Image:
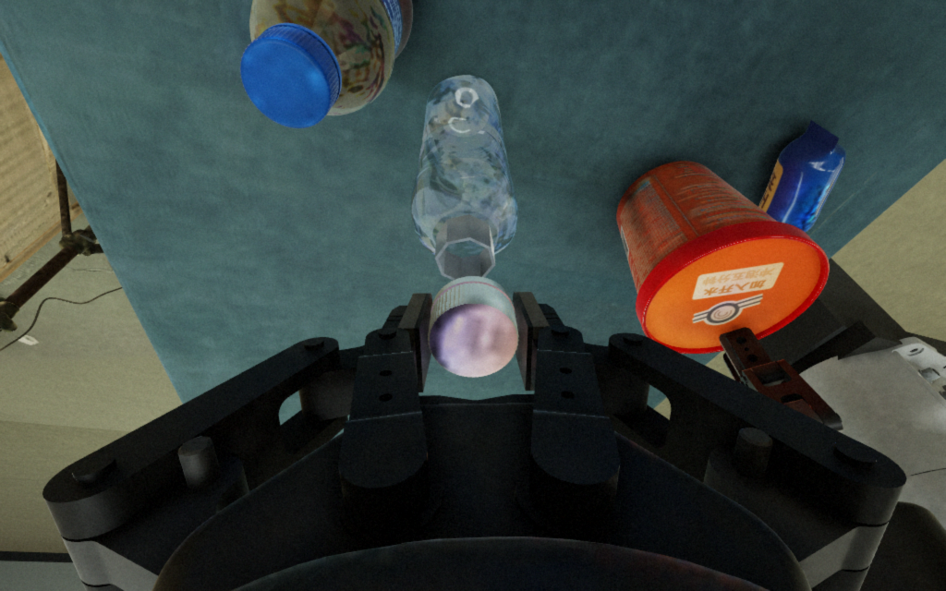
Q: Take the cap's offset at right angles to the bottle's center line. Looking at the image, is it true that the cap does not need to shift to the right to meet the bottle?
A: Yes
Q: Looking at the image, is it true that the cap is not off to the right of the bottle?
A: No
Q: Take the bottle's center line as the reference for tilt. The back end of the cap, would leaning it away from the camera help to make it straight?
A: Yes
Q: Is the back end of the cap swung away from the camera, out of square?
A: No
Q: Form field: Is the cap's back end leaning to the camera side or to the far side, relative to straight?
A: The back end leans 18° to the camera side.
